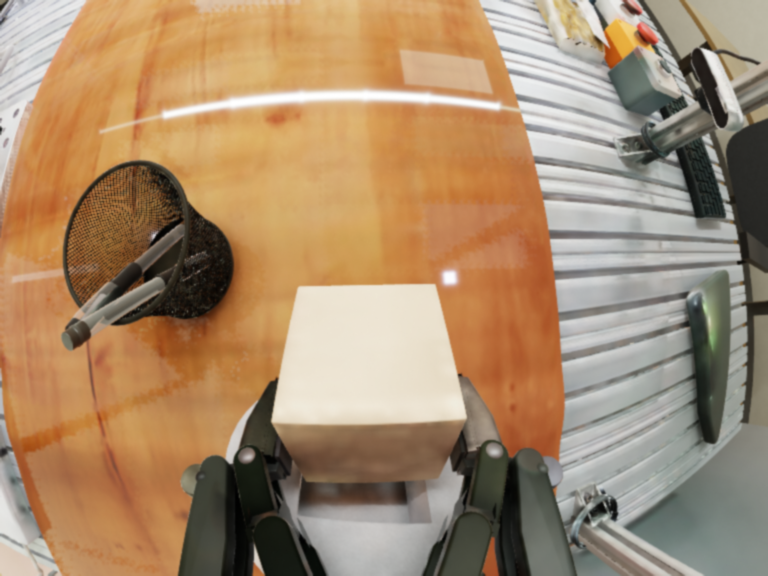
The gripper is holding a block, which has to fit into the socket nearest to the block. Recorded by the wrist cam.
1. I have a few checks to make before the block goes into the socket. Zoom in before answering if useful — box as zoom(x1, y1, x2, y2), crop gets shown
zoom(180, 210, 520, 550)
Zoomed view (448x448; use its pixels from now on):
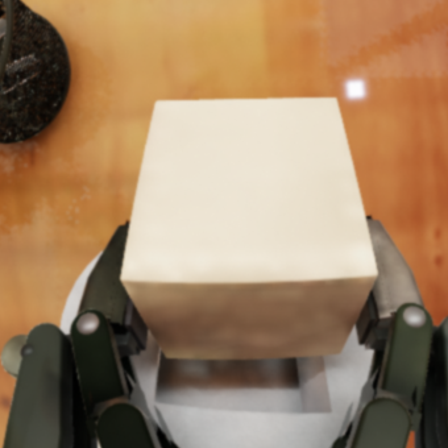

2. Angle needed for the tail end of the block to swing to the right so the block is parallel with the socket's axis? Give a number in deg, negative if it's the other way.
8

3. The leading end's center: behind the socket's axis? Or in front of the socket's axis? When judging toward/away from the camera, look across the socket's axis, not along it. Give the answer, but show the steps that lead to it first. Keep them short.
Leading end at (251, 278), socket at (243, 333)
Gap along the axis ≈ 18.5 mm
Pushed straight in, it lands at (241, 306)
Its miss has a component of 25.1 px away from the viewer
Scale that way ≈ 2.04 px/mm
Offset = 25.1 / 2.04 = 12.3 mm
So: Behind

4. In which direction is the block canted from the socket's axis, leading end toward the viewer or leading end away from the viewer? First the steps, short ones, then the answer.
Leading end at (251, 278)
50 mm back along its center line: (247, 194)
If it were straight, that would be at (283, 170)
The difference has a component of 27.0 px toward the viewer
At about 2.04 px/mm, that's 27.0 / 2.04 = 13.2 mm
Its tail end leans asin(13.2 / 50) = 15° that way, so its leading end points away from the viewer
So: Away

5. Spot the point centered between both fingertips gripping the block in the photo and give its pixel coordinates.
(249, 217)

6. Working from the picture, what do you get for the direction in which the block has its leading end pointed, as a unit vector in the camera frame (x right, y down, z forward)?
[-0.01, 0.77, 0.64]

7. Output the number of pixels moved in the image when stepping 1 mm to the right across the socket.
2.7

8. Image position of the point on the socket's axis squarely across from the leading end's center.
(253, 305)
